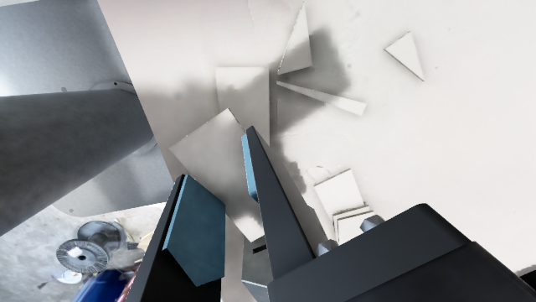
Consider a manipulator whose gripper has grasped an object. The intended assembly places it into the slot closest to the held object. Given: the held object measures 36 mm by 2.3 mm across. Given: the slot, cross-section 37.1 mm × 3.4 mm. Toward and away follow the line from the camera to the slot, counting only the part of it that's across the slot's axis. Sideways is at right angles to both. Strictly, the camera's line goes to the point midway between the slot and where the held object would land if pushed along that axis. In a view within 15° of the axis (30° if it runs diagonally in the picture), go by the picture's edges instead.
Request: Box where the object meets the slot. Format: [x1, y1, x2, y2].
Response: [130, 60, 330, 260]
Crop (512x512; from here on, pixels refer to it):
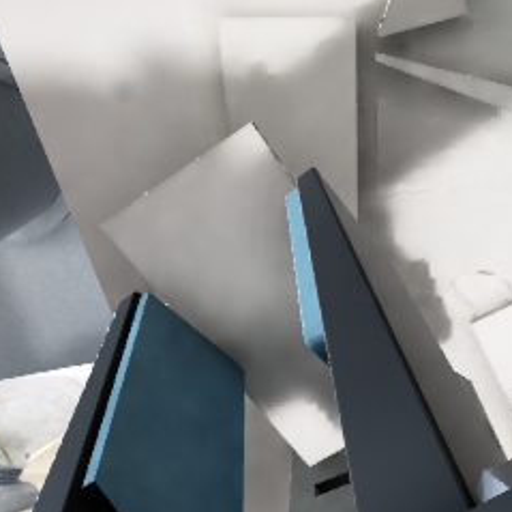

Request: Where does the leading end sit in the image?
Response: (373, 427)

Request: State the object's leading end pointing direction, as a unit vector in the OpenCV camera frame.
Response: [0.54, 0.79, 0.30]

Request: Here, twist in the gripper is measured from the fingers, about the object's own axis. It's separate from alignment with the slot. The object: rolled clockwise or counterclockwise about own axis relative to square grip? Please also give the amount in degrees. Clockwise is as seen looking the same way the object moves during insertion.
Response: Counterclockwise, 1°

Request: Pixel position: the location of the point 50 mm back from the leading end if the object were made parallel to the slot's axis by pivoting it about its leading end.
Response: (274, 251)

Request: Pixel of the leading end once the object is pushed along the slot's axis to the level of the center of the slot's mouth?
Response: (384, 448)

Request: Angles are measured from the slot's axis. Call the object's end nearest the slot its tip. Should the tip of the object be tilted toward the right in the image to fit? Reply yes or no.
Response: no

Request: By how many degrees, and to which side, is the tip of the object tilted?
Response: 7° to the right

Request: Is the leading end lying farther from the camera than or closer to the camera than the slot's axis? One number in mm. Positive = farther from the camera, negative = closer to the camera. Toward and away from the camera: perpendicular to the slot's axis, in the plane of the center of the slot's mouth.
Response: 4.0

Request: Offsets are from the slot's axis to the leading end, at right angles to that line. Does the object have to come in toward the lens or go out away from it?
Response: in

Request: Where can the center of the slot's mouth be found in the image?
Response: (386, 462)

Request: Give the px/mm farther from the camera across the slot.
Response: 3.3

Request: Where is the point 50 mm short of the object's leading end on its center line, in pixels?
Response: (244, 263)

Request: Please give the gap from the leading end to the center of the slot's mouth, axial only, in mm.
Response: 7.0 mm

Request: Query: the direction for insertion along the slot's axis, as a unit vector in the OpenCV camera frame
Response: [0.41, 0.84, 0.36]

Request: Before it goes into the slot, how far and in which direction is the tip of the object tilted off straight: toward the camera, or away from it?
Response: 5° toward the camera

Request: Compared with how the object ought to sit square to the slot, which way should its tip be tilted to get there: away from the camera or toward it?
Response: Away from the camera

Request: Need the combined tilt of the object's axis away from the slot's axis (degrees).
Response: 9°
